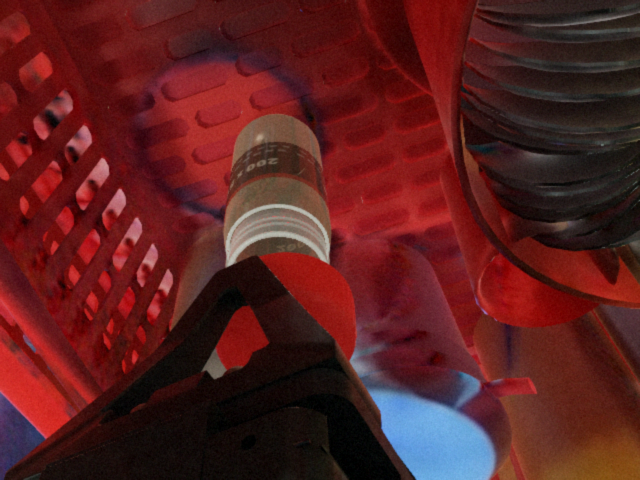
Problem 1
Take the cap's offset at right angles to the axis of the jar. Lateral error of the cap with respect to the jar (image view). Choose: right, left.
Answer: Right
